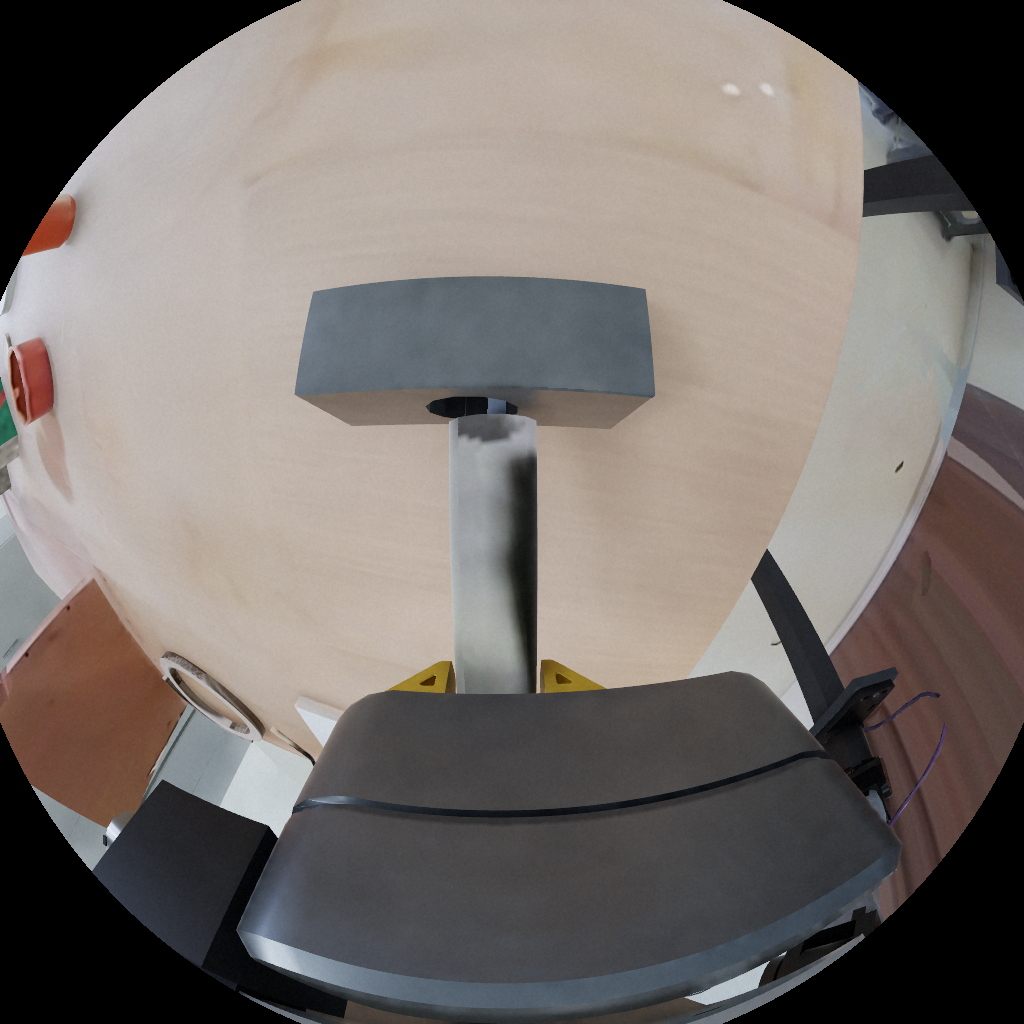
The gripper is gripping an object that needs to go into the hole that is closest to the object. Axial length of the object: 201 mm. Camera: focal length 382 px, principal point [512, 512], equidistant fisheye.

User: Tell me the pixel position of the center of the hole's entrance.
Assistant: [472, 409]
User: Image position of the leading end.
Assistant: [493, 422]
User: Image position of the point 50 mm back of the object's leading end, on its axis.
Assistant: [491, 584]
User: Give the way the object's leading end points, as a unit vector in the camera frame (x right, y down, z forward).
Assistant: [0.01, -1.00, -0.04]
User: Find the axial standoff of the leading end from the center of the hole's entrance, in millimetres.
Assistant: 4.1 mm
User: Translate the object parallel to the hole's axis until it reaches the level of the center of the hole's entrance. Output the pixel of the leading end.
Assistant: [493, 409]
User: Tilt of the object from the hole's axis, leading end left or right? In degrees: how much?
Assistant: left, 1 degree
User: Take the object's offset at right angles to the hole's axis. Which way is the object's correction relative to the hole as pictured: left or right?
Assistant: Left
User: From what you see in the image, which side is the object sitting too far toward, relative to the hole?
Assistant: The right
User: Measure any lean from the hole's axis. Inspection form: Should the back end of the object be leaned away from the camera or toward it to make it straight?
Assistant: The back end should be leaned 2° toward the camera.
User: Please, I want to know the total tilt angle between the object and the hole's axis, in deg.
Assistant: 2 degrees
